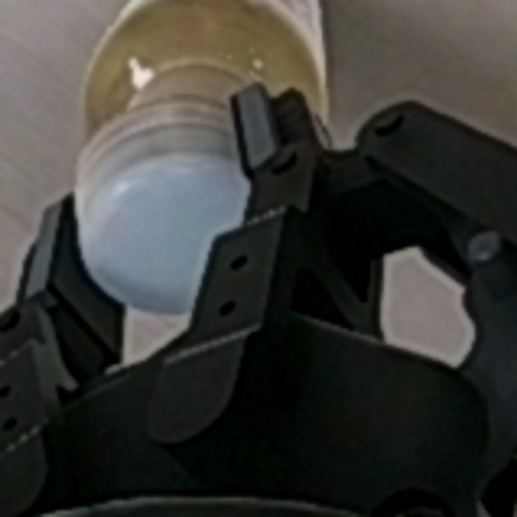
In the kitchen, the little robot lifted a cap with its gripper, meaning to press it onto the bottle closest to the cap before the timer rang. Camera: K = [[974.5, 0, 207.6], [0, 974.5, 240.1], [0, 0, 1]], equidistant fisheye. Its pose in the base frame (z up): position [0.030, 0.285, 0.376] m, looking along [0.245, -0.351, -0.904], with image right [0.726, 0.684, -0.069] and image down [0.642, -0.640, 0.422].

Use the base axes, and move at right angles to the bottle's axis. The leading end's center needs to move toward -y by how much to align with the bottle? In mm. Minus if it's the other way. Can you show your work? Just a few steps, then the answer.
Move to the right ≈ 2.6 mm, along [0.87, 0.49, 0.00]
Move away from the viewer ≈ 0.0 mm, along [0.49, -0.87, 0.00]
y: 2.6 × 0.49 + 0.0 × -0.87 = 1.3 mm
So: -1.3

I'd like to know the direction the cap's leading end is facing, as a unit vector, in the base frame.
[-0.31, 0.05, -0.95]

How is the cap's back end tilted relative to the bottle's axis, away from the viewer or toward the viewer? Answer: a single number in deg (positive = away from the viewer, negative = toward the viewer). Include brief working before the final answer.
Leading end at (172, 182)
20 mm back along its center line: (183, 243)
If it were straight, that would be at (162, 221)
The difference has a component of 19.1 px away from the viewer
At about 4.76 px/mm, that's 19.1 / 4.76 = 4.0 mm
Its back end leans asin(4.0 / 20) = 12° that way, so its leading end points toward the viewer
So: 12

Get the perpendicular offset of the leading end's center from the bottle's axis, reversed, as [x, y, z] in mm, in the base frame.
[2.3, 1.3, 0.0]

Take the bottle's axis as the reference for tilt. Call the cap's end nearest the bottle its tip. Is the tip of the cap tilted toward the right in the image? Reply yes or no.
no

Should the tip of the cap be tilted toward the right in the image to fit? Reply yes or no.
yes

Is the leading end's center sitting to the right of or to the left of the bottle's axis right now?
Left

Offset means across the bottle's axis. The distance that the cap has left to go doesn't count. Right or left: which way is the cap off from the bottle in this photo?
It's off to the left.

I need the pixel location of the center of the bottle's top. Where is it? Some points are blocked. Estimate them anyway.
(188, 173)

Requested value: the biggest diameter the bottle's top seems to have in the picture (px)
164

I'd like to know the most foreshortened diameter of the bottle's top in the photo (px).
152

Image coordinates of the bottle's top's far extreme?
(169, 245)

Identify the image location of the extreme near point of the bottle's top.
(208, 96)

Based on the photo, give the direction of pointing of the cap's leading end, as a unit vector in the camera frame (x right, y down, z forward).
[-0.13, -0.64, 0.76]

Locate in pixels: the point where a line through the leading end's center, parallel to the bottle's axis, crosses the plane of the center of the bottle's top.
(176, 170)

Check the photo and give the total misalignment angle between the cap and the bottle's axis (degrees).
19
